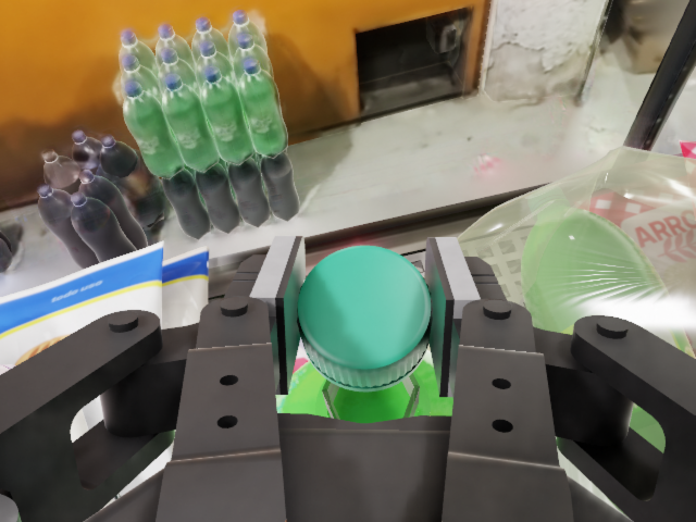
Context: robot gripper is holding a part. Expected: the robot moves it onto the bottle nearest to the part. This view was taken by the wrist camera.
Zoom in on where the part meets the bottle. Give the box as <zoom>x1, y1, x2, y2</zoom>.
<zoom>250, 250, 490, 490</zoom>
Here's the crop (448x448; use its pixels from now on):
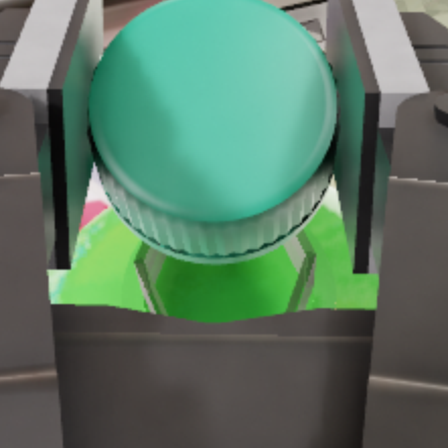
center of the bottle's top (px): (225, 257)
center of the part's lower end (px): (215, 146)
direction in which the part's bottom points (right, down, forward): [0.05, 0.44, 0.90]
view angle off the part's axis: 20°
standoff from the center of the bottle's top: 21 mm
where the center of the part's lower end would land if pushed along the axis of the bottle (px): (221, 210)
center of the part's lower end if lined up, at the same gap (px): (219, 196)
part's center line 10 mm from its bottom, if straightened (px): (212, 110)
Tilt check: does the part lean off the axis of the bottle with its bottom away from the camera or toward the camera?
away
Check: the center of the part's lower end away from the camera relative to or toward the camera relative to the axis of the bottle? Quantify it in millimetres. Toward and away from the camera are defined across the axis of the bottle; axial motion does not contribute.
7 mm away
